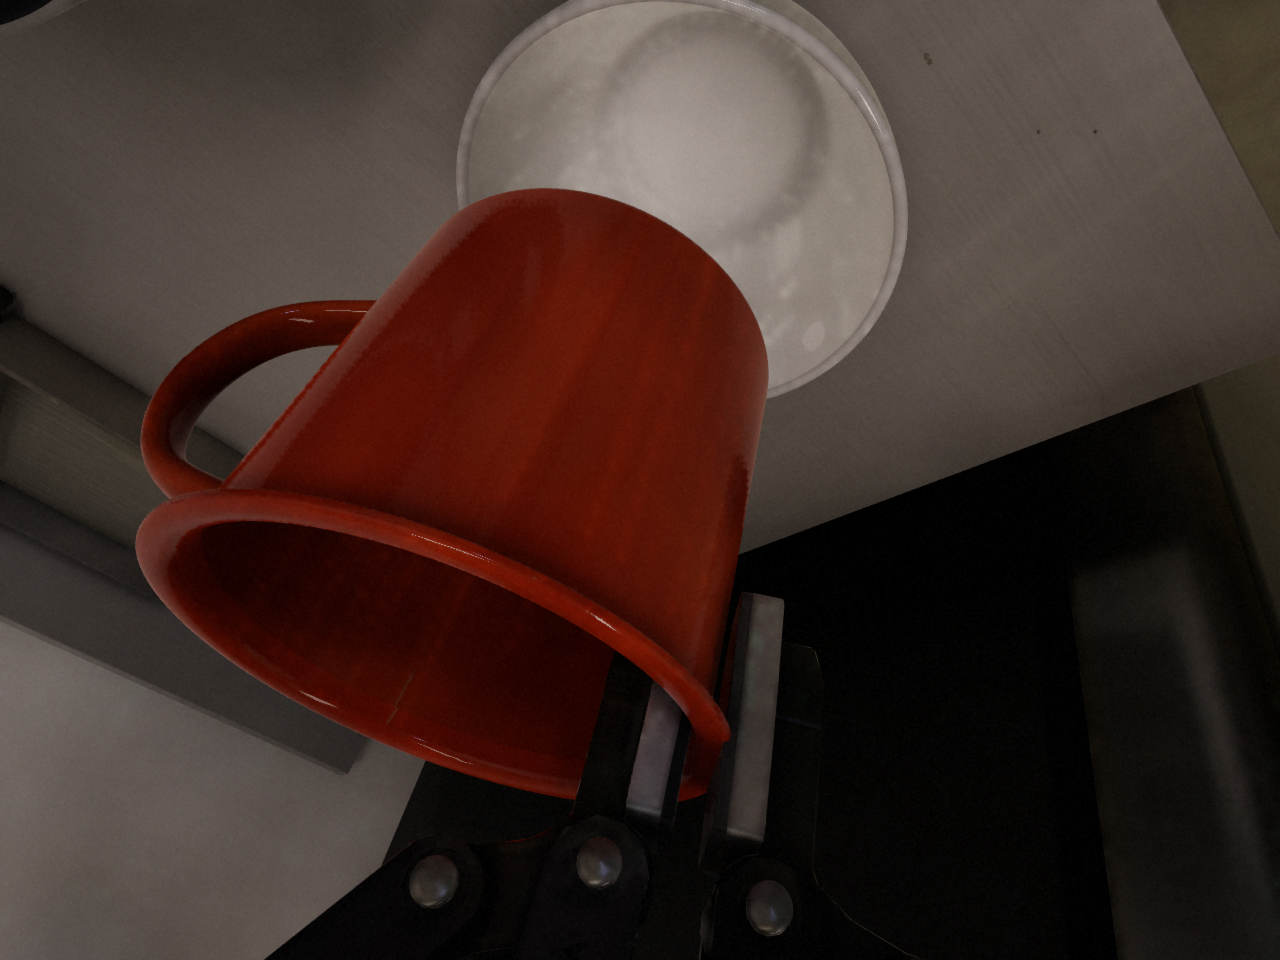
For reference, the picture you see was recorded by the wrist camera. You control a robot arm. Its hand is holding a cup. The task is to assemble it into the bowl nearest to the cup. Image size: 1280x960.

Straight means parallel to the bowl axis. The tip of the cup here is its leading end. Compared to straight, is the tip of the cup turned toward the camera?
Yes
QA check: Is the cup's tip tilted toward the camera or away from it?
The tip is tilted 2° toward the camera.
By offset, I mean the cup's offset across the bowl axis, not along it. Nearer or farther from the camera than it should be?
nearer
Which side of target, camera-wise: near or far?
Near.
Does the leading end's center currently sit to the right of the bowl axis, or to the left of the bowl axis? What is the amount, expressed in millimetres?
left, 8.4 mm
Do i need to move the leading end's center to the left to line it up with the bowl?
no
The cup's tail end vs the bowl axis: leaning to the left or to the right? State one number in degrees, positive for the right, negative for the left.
-1
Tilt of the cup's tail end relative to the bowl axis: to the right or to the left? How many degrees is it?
left, 1°
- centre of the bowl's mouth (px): [668, 245]
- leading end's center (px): [589, 350]
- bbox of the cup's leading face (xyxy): [422, 184, 766, 467]
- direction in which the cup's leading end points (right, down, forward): [0.26, -0.76, 0.60]
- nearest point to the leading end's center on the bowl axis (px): [607, 406]
